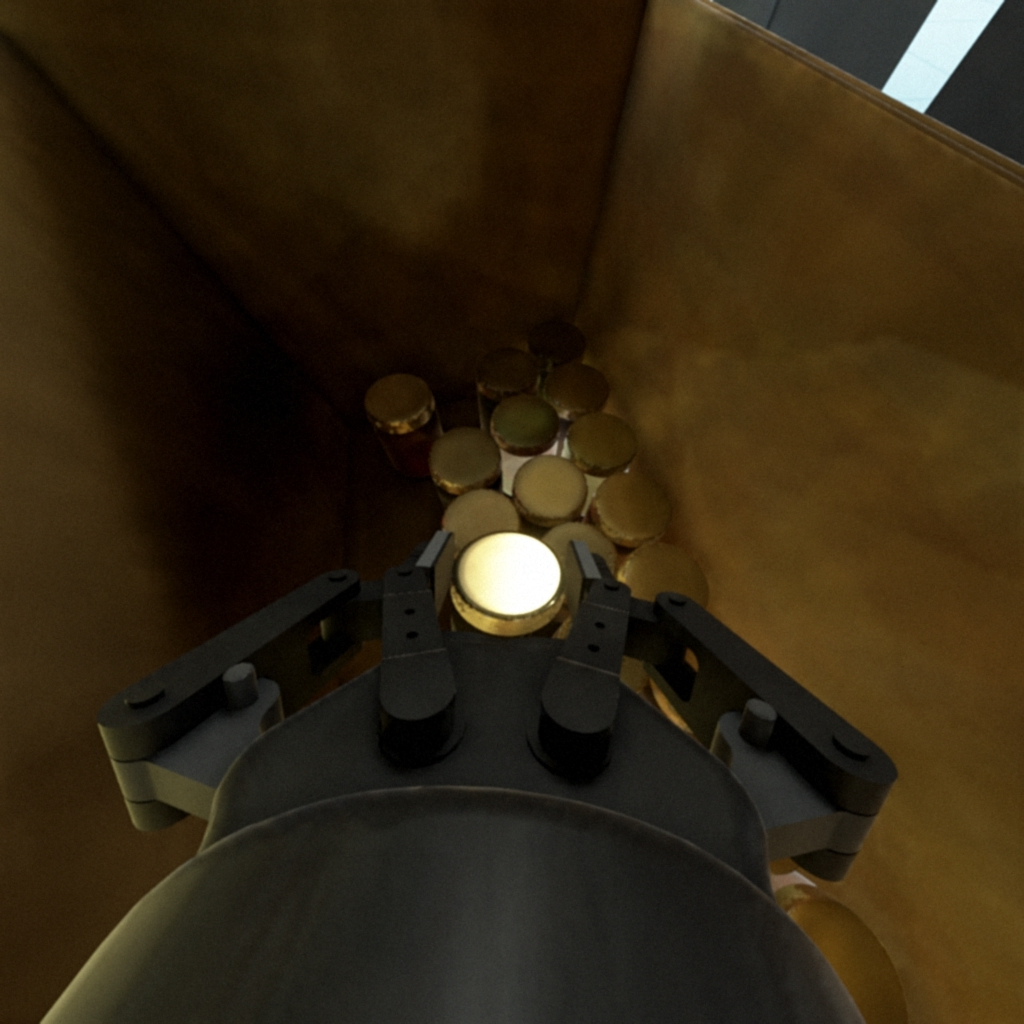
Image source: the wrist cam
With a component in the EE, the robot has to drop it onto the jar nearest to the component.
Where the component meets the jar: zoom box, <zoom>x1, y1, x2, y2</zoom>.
<zoom>410, 490, 630, 710</zoom>
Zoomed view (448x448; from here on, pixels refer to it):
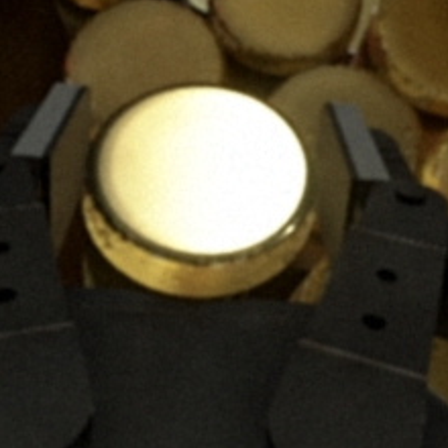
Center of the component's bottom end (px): (199, 191)
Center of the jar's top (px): (165, 244)
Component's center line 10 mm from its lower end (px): (201, 164)
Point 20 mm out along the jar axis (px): (161, 228)
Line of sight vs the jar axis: 11°
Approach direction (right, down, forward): [0.00, 0.44, 0.90]
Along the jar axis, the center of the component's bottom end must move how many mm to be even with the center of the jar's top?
Unclear from nearly end-on: about 36 to 58 mm. A look from the side would help.
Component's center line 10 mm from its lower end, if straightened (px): (199, 179)
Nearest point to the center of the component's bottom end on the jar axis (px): (155, 205)
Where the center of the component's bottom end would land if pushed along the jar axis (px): (200, 232)
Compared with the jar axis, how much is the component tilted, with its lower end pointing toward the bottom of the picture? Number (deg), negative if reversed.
21
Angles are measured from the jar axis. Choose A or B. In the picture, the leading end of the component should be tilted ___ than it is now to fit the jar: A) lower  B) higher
B
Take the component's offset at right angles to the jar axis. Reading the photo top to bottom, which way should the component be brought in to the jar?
Toward the bottom
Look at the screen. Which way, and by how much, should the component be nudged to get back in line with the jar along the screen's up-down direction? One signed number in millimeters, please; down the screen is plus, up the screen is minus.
+3.0 mm
